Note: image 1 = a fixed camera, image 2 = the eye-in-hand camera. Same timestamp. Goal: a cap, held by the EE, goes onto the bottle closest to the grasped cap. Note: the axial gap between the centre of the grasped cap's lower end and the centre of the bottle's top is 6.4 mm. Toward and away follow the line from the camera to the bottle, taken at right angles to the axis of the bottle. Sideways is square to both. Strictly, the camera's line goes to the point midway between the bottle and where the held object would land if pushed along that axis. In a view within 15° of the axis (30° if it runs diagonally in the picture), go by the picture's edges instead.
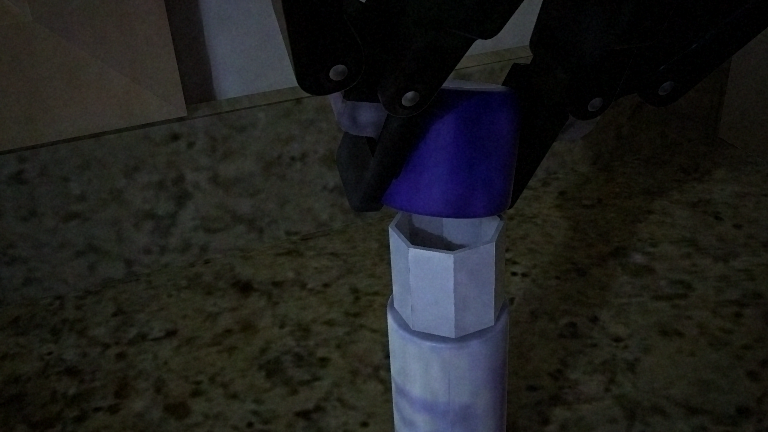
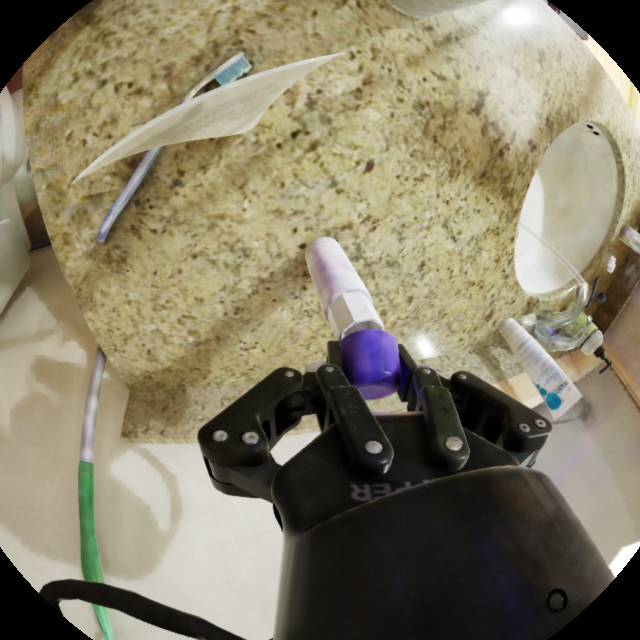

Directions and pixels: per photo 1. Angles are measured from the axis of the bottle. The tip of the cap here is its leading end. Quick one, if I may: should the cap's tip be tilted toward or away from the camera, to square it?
Away
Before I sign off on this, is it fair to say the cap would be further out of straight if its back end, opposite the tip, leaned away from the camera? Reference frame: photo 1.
Yes
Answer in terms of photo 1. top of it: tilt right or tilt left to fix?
left
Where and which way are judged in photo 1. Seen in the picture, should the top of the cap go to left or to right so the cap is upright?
left
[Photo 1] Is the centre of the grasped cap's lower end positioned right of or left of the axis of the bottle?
Left
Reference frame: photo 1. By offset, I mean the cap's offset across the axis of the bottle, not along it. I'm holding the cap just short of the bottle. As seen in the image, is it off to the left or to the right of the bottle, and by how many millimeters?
To the left, 1.5 mm
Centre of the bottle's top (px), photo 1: [446, 222]
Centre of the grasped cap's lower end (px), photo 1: [440, 203]
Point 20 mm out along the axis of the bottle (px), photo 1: [445, 155]
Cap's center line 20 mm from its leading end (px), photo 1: [447, 127]
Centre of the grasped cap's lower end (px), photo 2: [367, 344]
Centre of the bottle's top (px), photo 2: [361, 337]
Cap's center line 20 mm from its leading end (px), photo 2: [369, 374]
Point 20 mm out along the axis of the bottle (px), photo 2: [372, 361]
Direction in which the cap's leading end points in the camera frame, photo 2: [0.02, -0.81, 0.58]
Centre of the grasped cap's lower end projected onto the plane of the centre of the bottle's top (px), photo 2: [364, 336]
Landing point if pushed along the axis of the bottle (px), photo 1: [441, 223]
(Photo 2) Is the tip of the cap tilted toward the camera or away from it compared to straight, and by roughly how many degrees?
Toward the camera, 6°
